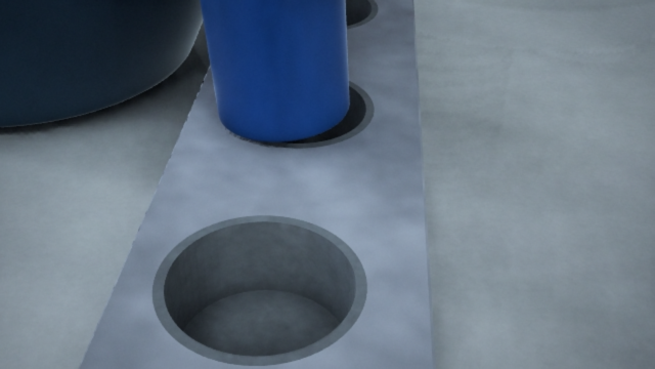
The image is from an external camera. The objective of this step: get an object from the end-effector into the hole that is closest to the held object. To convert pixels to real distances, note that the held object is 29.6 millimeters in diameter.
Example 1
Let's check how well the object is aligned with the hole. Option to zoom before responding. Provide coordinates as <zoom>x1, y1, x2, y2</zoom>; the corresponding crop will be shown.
<zoom>150, 0, 470, 320</zoom>
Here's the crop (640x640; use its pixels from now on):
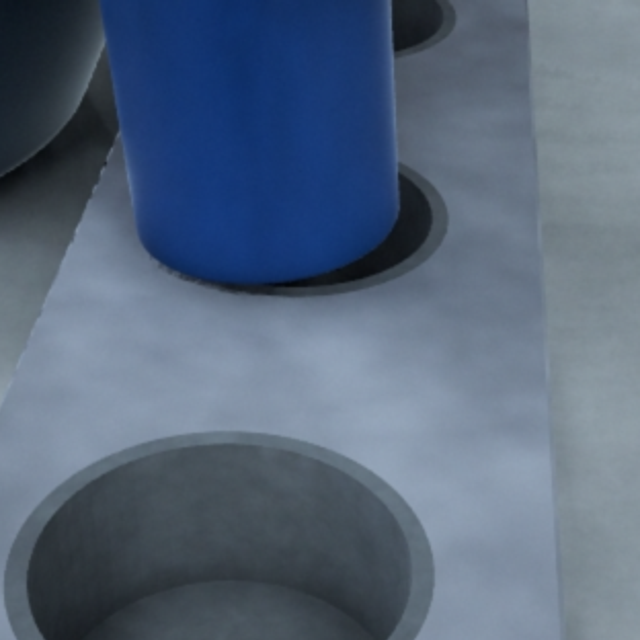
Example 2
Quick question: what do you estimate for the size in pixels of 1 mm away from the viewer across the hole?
4.4
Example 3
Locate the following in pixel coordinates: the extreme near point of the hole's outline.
[295, 287]
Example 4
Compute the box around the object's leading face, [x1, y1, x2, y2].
[137, 154, 399, 287]
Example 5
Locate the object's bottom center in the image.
[268, 215]
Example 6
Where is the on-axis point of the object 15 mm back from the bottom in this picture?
[255, 93]
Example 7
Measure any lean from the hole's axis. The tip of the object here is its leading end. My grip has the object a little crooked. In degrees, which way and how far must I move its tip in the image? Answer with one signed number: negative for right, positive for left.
5°
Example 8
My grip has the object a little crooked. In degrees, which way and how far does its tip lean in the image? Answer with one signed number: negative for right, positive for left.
-5°
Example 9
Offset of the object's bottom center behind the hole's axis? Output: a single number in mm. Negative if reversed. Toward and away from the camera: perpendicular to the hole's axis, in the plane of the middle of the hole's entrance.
-3.2
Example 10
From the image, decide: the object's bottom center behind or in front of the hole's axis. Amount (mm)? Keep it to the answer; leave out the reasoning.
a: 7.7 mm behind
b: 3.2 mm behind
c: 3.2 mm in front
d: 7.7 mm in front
c
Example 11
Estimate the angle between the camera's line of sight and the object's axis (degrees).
60
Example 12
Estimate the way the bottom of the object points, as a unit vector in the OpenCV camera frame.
[0.05, 0.81, 0.58]
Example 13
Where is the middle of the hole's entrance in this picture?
[294, 211]
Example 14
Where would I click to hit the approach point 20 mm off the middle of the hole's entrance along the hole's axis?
[295, 49]
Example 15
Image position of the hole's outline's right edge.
[432, 212]
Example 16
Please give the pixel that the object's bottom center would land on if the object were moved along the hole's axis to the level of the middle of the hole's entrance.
[268, 225]
